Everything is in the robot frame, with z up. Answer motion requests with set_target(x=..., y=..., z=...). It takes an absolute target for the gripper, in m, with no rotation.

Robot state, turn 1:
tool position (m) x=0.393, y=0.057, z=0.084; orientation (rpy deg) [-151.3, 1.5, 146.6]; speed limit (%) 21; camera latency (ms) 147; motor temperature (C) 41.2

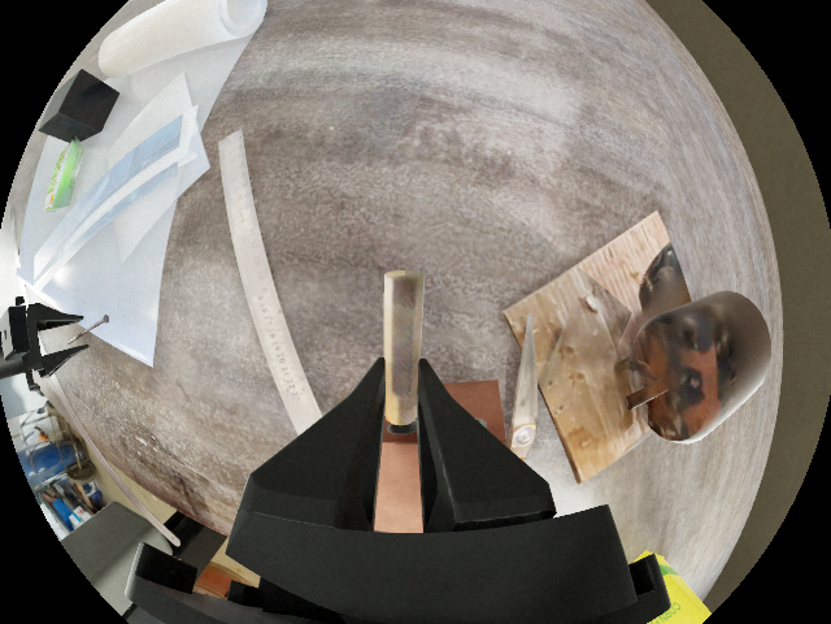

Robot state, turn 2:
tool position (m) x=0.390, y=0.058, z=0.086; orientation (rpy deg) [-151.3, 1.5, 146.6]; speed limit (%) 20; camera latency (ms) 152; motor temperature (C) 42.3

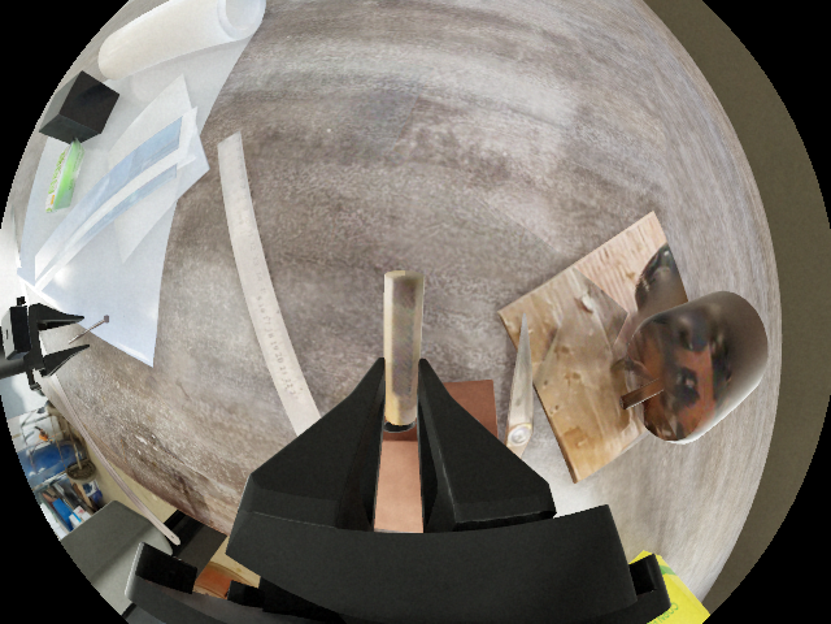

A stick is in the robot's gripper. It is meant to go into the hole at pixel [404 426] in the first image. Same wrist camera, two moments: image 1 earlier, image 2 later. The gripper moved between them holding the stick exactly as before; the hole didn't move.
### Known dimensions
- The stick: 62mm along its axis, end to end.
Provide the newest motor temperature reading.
42.3 C

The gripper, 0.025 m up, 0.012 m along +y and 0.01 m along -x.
set_target(x=0.380, y=0.070, z=0.111)
